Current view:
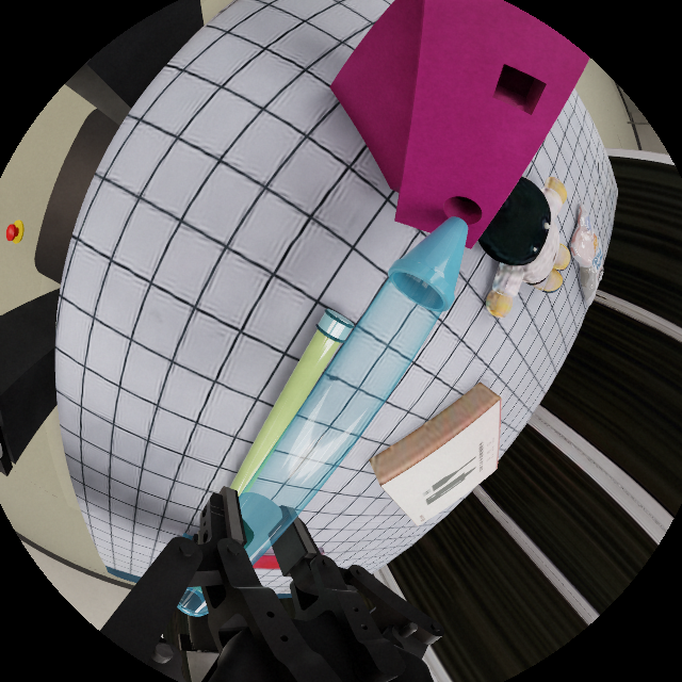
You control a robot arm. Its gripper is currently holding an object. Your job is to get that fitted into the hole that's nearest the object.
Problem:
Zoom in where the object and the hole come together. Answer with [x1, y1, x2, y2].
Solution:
[370, 180, 540, 350]
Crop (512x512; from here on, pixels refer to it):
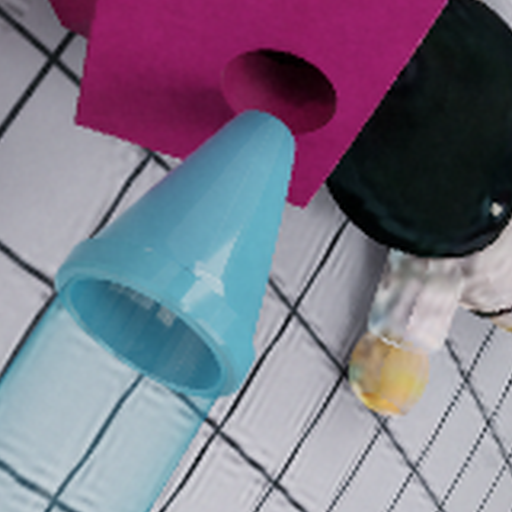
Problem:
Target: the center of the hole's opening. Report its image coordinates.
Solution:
[278, 93]
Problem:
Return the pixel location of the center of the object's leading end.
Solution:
[266, 131]
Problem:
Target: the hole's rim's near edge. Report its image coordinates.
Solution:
[286, 51]
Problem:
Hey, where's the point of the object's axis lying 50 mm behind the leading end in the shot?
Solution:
[131, 356]
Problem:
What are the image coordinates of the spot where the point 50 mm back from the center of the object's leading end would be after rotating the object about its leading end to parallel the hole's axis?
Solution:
[204, 387]
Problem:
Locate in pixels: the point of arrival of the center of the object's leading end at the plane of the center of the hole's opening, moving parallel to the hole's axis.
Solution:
[272, 106]
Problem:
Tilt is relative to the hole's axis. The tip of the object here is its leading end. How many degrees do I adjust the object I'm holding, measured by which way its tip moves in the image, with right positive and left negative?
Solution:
-14°
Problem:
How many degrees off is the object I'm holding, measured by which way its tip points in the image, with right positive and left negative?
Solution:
14°
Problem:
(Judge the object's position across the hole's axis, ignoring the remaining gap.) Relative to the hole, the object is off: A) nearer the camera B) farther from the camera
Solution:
B
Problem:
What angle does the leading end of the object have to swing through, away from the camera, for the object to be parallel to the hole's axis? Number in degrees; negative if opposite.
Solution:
0
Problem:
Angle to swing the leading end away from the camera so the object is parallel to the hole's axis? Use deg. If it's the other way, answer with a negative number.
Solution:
0
